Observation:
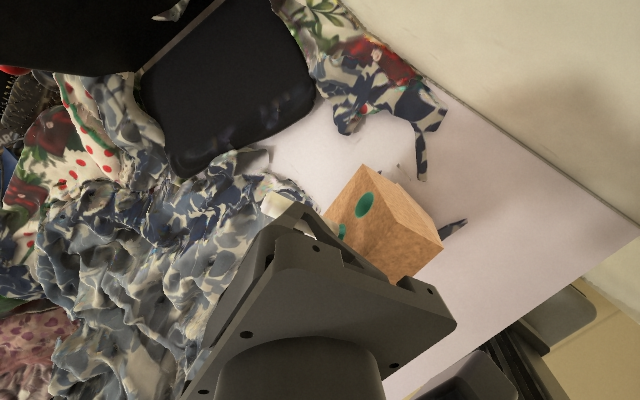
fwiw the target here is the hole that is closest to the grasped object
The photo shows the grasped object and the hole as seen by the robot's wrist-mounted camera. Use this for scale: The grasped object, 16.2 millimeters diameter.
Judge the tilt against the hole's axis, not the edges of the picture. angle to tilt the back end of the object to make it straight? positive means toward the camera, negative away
+4°
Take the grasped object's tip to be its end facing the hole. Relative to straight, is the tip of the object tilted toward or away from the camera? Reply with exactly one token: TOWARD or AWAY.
TOWARD
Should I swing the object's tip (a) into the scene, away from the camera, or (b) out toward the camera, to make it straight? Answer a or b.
a
